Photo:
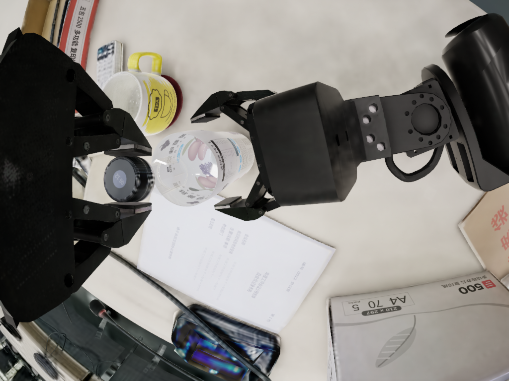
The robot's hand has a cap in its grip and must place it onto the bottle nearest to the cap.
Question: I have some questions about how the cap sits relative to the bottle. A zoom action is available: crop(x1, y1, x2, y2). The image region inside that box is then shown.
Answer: crop(90, 110, 200, 220)
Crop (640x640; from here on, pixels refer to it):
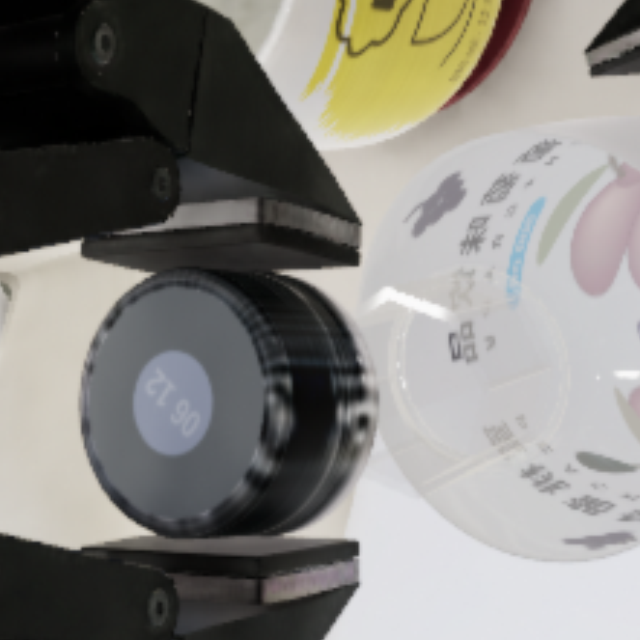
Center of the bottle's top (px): [401, 394]
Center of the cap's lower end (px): [270, 404]
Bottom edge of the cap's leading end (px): [298, 532]
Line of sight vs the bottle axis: 35°
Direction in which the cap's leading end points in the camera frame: [0.11, -0.03, 0.99]

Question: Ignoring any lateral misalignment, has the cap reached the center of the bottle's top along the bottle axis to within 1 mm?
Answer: No
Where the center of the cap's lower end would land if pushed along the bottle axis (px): [312, 391]

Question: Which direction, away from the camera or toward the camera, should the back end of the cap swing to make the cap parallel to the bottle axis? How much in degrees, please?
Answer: Away, 8°

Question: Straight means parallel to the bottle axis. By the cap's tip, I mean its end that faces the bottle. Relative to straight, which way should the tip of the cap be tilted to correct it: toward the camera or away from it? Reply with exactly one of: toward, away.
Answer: toward

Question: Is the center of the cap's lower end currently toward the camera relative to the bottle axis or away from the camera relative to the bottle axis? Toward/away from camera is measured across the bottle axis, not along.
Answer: Away

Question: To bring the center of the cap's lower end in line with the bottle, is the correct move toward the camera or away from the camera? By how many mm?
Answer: Toward, 13 mm

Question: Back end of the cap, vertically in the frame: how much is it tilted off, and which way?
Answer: 10°, up
